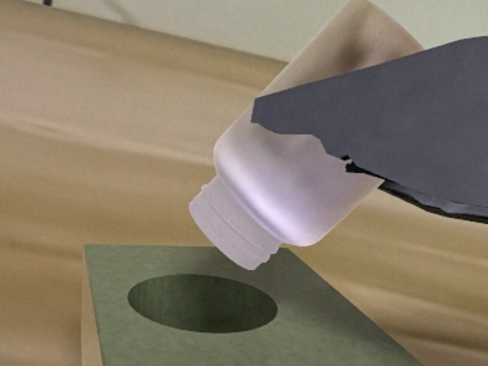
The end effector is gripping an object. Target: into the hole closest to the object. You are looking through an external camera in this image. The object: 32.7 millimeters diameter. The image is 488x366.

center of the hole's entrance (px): (203, 300)
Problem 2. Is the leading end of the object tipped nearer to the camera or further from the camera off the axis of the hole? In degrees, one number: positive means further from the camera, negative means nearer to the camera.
3.0
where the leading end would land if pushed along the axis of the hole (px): (215, 301)
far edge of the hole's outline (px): (206, 275)
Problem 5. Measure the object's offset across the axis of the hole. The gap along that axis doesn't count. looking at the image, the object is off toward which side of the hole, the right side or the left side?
the right side
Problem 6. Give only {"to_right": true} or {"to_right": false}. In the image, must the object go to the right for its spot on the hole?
{"to_right": false}
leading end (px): (222, 235)
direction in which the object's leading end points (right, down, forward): [-0.69, 0.66, 0.30]
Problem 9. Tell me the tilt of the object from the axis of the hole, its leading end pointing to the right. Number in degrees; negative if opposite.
-37.7
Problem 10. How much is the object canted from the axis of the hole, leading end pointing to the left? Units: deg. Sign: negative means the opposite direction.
37.7
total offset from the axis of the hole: 3.1 mm
